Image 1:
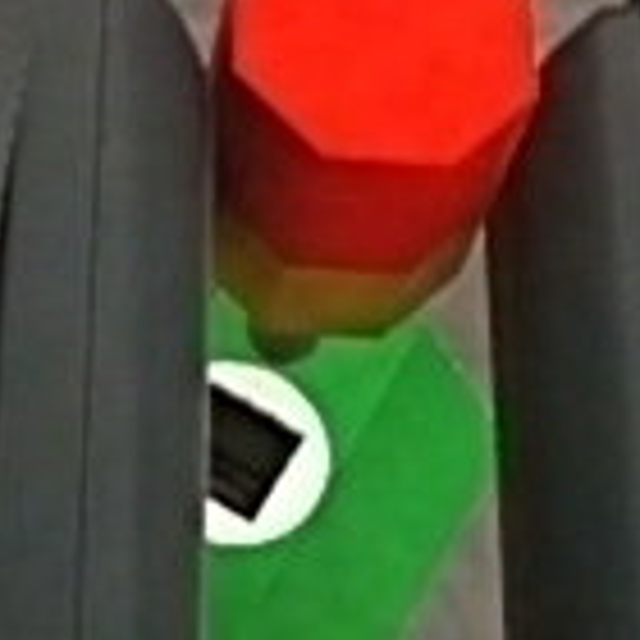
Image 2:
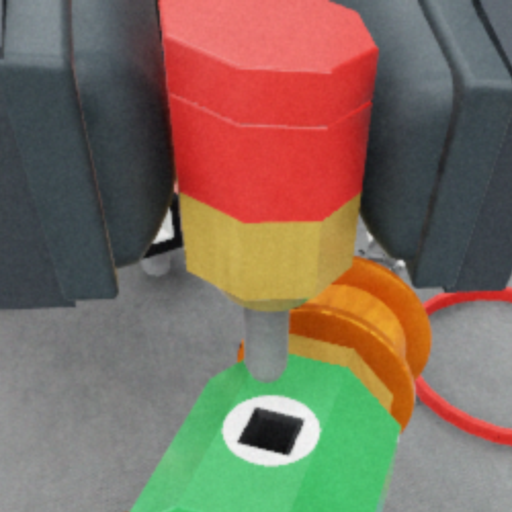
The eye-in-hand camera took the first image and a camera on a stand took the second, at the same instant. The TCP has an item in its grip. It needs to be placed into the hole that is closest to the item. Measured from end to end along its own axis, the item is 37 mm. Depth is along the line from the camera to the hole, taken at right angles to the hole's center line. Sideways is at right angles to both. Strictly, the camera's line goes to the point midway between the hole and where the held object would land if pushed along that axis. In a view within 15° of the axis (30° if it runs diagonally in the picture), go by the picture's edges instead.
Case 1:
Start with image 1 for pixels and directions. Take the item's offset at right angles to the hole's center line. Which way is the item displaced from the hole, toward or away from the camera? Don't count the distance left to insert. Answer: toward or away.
away
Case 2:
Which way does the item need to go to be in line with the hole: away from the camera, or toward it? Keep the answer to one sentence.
It needs to go toward the camera.
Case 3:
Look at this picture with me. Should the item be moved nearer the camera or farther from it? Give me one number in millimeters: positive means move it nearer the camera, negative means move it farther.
+2.8 mm
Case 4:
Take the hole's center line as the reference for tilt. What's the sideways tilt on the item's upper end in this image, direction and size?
Left, 2°
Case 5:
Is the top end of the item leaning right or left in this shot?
Left.
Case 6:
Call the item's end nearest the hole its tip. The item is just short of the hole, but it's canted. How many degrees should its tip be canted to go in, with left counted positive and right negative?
+2°
